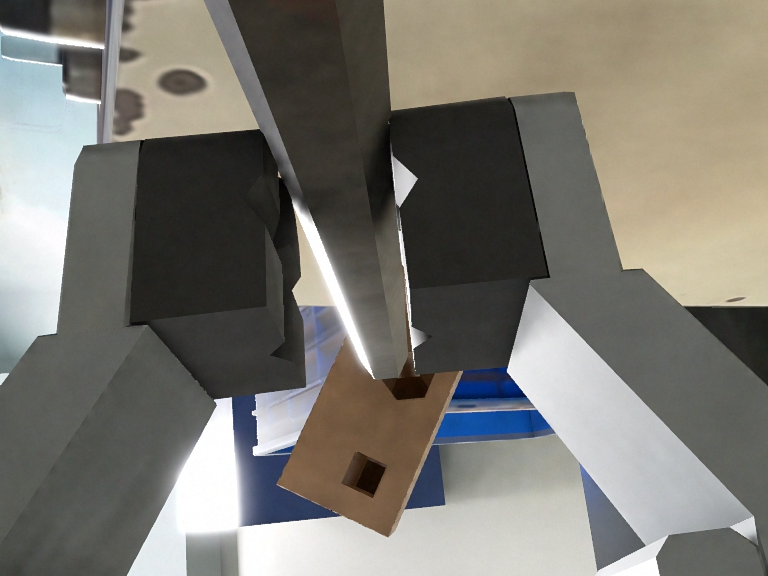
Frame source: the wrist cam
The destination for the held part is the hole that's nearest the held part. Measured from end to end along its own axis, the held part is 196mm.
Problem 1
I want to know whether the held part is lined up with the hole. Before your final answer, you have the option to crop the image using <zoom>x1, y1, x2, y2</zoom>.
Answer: <zoom>300, 320, 490, 510</zoom>
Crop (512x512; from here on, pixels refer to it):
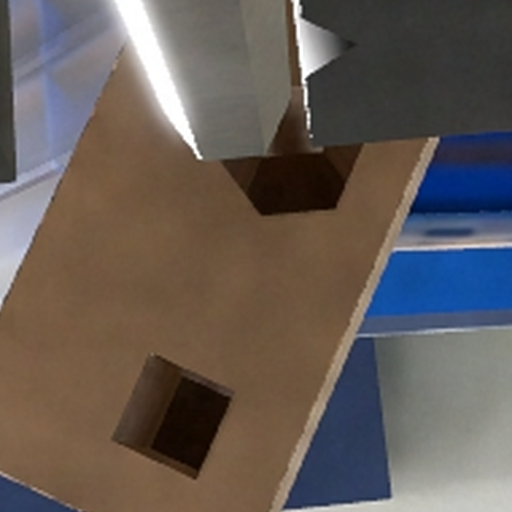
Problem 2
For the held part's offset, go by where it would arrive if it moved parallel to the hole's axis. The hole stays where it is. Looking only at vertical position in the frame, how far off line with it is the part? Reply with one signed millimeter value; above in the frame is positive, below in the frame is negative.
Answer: +1.6 mm
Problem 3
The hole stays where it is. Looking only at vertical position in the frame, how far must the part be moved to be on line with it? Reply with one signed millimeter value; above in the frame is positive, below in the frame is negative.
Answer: -1.6 mm
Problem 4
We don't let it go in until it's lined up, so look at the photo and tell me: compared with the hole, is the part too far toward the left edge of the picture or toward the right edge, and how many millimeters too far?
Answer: Toward the left edge, 4.6 mm
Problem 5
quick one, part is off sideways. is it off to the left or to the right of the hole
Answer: to the left
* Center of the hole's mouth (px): [290, 149]
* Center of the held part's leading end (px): [228, 103]
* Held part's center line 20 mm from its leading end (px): [216, 56]
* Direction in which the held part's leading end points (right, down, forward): [0.04, 0.26, 0.97]
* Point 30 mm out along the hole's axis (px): [280, 83]
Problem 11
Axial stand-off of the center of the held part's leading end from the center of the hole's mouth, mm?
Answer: Unclear from nearly end-on: probably 5 to 23 mm. A side view would help.
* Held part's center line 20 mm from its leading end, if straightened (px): [213, 52]
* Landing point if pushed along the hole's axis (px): [236, 132]
